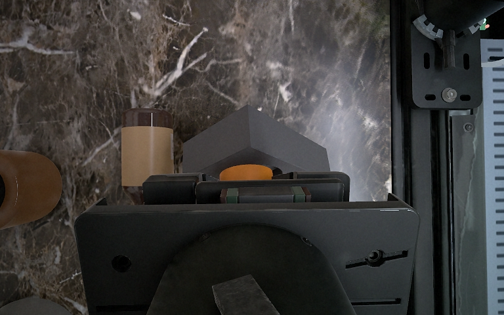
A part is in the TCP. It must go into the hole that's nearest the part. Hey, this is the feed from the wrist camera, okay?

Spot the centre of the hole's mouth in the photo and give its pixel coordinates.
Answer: [255, 175]

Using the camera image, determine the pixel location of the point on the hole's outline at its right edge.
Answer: [282, 173]

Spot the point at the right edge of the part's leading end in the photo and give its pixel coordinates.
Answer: [272, 172]

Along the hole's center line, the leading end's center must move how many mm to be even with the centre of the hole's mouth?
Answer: 5.0 mm

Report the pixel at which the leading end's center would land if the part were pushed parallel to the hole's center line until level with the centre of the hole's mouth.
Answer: [245, 167]

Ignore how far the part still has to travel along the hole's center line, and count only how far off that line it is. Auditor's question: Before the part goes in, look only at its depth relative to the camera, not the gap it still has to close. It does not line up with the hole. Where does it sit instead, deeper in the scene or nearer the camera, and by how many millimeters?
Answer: Nearer the camera, 16.0 mm

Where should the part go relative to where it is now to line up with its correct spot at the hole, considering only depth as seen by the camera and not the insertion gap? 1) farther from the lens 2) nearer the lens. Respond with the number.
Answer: 1

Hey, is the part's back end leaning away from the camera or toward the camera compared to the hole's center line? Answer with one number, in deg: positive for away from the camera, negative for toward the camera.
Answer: 1

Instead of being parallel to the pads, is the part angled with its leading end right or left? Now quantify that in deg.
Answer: Hard to tell from this view: probably between 8° left and 34° right. A closer look or another angle would help.
